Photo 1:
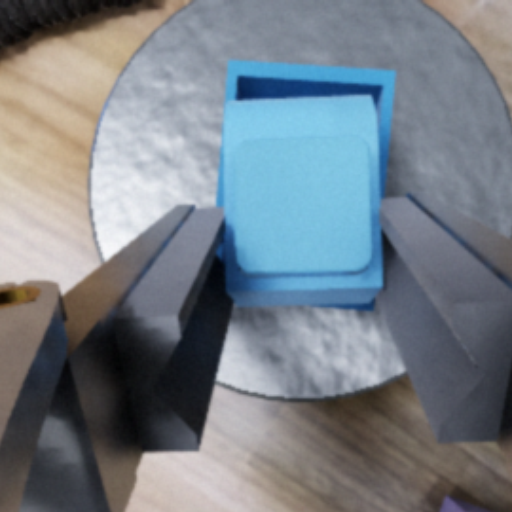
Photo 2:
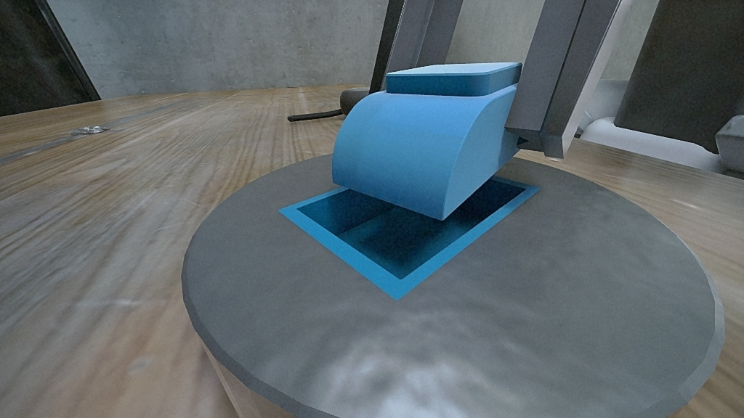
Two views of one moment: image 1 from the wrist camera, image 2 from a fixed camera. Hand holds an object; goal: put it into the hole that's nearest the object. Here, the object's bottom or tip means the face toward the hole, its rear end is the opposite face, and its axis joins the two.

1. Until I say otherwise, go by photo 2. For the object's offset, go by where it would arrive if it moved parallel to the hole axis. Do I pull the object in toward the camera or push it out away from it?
Pull it in toward the camera, 6.6 mm.
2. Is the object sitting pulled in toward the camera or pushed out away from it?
Pushed out away from the camera, 6.6 mm.
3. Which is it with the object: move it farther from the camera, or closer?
Move it closer to the camera, 6.6 mm.
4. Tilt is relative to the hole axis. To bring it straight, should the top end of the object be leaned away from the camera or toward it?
Lean it 2.9 degrees away from the camera.
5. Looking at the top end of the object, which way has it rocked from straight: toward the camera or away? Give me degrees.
Toward the camera, 2.9°
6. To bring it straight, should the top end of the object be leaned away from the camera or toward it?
Lean it 2.9 degrees away from the camera.
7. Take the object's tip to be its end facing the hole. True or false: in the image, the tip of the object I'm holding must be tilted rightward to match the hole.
False
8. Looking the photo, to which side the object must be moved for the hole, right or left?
Left
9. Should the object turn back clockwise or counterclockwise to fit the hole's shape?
clockwise
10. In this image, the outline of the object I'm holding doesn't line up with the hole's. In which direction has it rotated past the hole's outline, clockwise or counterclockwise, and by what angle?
Counterclockwise, 6.4°.
